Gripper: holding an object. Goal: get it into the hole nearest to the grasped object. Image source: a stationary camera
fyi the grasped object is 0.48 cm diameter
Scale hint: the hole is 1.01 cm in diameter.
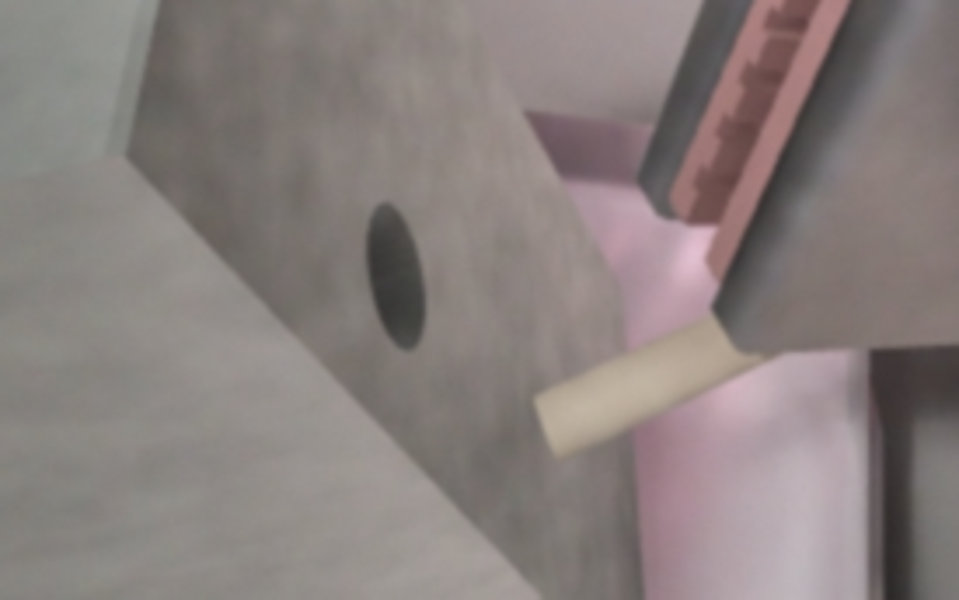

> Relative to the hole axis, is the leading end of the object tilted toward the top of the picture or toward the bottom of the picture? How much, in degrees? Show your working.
Leading end at [547, 429]
10 mm back along its center line: [688, 362]
If it were straight, that would be at [694, 388]
The difference has a component of 25.6 px toward the top of the picture
At about 14.79 px/mm, that's 25.6 / 14.79 = 1.7 mm
Its rear end leans asin(1.7 / 10) = 10° that way, so its leading end points toward the bottom of the picture
Final answer: 10 degrees down

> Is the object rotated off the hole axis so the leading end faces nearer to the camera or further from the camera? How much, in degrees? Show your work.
If it were straight, the object would be seen about 75° from end-on
It's seen about 85° from end-on
Its rear end leans 85 - 75 = 10° further from the camera, so its leading end points nearer to the camera
Final answer: 10 degrees nearer

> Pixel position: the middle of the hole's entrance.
[397, 276]

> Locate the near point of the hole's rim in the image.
[369, 278]

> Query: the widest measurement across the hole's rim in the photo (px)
150

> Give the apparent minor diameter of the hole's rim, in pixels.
53

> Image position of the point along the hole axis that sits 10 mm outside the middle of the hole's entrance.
[546, 237]

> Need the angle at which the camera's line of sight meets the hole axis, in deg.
71

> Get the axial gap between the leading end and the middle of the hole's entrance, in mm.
7.5

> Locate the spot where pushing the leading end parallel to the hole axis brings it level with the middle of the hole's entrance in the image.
[433, 461]

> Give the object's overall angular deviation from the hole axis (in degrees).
14
